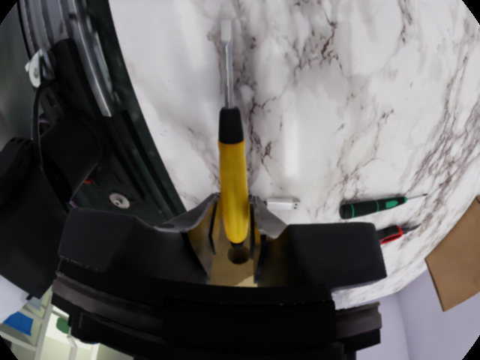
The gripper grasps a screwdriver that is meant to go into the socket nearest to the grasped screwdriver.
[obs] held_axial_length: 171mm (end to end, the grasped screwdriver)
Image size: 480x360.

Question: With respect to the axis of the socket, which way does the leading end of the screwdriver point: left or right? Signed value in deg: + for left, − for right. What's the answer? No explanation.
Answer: 2
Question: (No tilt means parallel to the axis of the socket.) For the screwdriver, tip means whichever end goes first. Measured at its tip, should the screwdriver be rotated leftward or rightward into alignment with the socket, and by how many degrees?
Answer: Rightward, 2°
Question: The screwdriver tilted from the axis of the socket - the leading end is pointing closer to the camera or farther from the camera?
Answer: closer
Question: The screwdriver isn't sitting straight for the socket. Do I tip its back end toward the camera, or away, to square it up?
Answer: Toward
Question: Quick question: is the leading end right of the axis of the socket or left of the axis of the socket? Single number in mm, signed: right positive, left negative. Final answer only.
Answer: 0
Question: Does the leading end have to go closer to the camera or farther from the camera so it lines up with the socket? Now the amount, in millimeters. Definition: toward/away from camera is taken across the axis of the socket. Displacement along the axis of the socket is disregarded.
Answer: 0 mm
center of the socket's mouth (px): (238, 254)
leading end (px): (237, 245)
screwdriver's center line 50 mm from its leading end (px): (234, 205)
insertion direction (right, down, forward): [0.06, 0.75, 0.66]
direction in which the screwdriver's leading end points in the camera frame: [0.03, 0.82, 0.57]
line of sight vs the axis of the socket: 28 deg
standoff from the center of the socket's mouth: 17 mm
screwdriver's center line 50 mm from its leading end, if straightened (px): (232, 211)
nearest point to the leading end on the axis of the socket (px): (237, 245)
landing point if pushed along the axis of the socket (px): (238, 253)
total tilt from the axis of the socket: 6 deg
